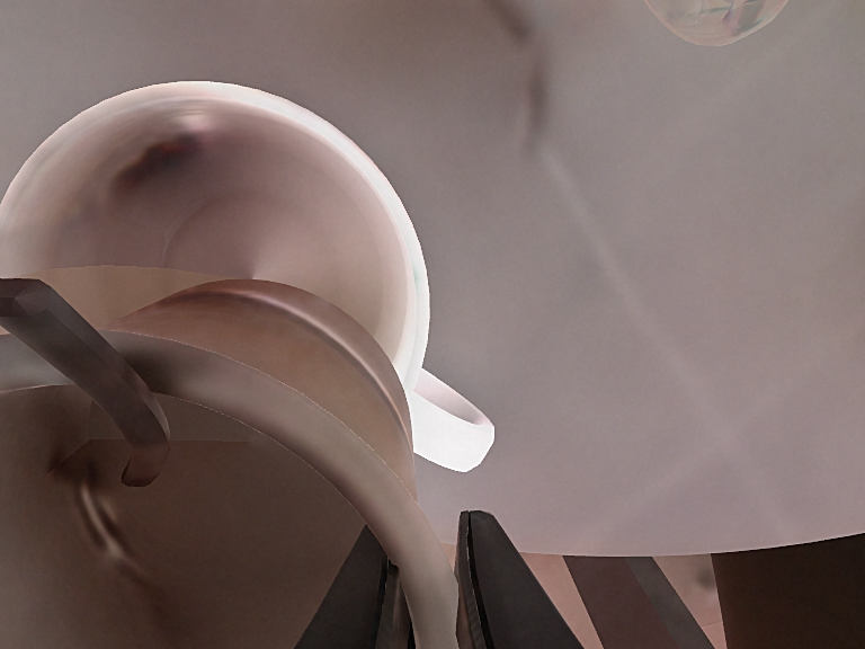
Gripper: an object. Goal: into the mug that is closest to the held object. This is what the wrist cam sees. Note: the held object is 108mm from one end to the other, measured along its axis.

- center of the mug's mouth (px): (208, 311)
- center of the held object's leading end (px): (250, 438)
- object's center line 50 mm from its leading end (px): (186, 548)
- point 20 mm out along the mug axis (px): (185, 328)
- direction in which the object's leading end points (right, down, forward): [-0.03, -0.20, 0.98]
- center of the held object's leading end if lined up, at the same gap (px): (194, 321)

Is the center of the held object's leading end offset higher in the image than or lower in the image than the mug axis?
lower

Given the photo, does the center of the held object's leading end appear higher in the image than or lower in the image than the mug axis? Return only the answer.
lower

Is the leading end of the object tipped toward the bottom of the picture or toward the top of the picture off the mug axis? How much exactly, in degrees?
up, 1 deg

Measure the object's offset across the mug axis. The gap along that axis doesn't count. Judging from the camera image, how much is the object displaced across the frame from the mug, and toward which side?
10.8 mm toward the right
